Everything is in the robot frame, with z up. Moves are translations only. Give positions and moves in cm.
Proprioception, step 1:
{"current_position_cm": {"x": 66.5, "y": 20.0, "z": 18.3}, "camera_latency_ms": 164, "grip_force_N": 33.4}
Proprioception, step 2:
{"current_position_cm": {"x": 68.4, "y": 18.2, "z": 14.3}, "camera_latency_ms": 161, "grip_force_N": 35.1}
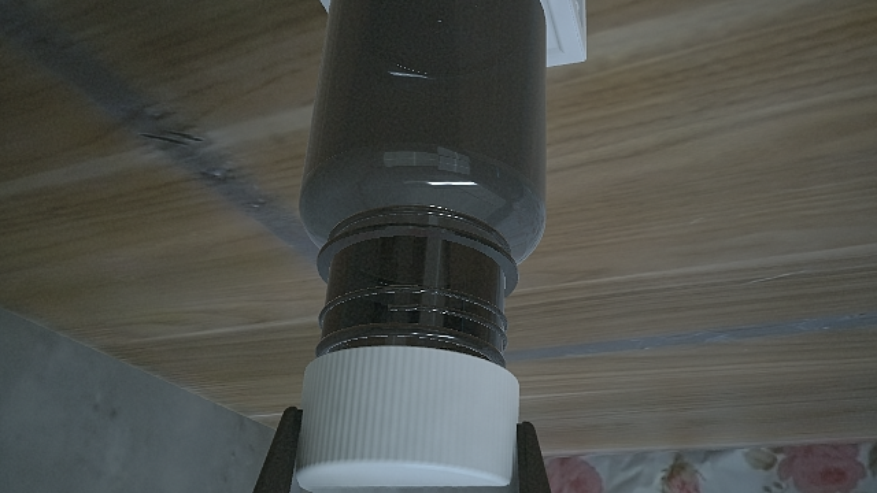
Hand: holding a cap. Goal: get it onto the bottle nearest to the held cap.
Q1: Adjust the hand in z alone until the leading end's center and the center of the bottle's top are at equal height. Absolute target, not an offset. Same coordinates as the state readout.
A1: {"x": 68.4, "y": 18.2, "z": 14.1}
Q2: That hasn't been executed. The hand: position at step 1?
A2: {"x": 66.5, "y": 20.0, "z": 18.3}
